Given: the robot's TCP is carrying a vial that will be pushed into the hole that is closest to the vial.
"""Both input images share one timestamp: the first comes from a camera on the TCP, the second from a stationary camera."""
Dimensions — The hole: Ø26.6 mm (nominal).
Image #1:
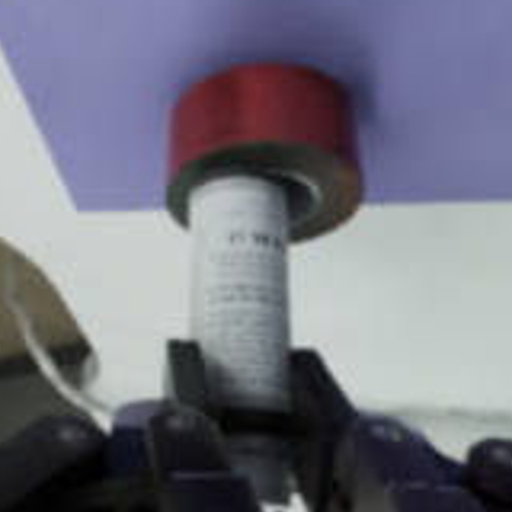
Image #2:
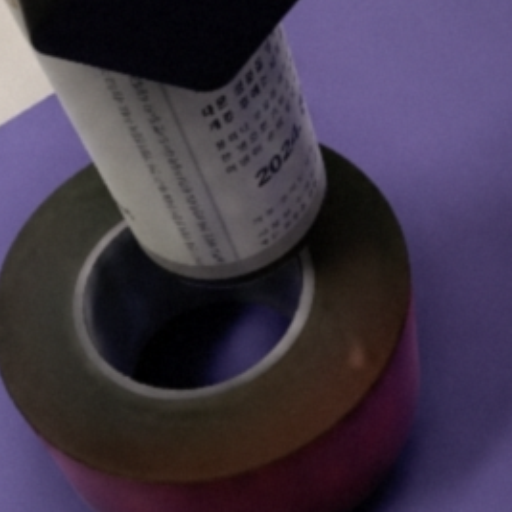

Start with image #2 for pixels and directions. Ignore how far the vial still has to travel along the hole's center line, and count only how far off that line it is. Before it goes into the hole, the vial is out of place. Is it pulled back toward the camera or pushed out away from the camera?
Pushed out
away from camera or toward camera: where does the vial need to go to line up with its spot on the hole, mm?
toward camera, 8 mm
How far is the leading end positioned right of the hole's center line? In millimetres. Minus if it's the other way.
8
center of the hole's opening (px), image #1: (262, 202)
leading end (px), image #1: (237, 188)
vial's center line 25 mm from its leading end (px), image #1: (238, 279)
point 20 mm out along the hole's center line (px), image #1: (263, 269)
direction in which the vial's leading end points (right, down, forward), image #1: [0.05, -0.93, 0.37]
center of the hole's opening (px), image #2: (189, 291)
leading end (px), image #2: (231, 208)
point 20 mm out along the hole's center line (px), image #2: (153, 199)
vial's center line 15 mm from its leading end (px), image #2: (202, 140)
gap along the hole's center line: 2 mm
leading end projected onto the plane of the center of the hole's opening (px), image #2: (234, 217)
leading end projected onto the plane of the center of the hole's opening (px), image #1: (237, 182)
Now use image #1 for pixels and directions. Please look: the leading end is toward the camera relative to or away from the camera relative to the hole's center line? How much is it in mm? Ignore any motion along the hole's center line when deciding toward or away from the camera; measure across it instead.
10 mm toward
